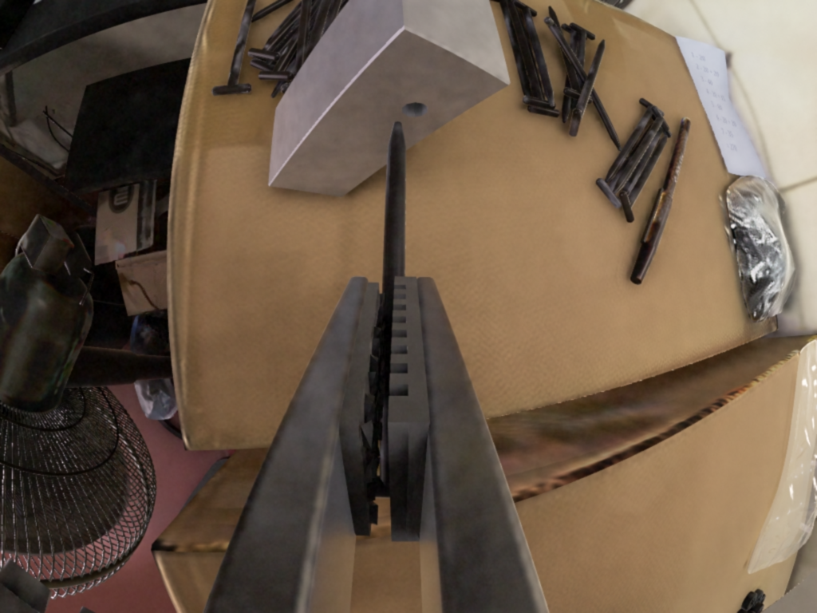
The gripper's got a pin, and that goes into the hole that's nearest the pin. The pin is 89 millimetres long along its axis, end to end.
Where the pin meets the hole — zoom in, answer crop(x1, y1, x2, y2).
crop(350, 100, 510, 260)
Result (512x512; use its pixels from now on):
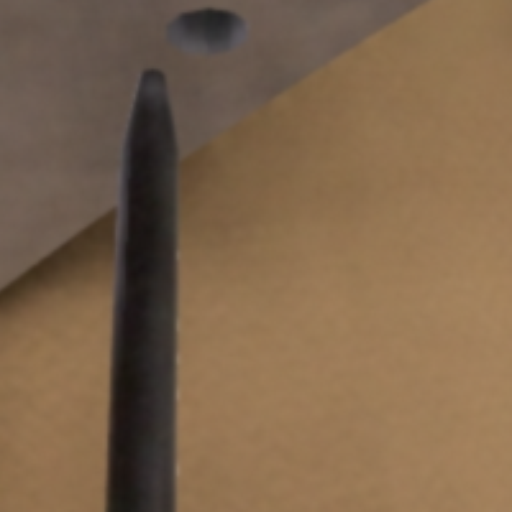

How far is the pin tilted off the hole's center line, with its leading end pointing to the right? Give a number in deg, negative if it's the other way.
3
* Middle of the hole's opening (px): [207, 32]
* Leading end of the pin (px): [152, 72]
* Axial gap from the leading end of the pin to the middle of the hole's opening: 0.4 cm

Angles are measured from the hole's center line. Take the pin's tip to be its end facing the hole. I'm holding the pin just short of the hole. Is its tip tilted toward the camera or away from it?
Away from the camera.
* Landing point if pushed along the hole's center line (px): [150, 36]
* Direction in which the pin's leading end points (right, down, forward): [0.01, -0.98, 0.20]
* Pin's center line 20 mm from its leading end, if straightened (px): [162, 290]
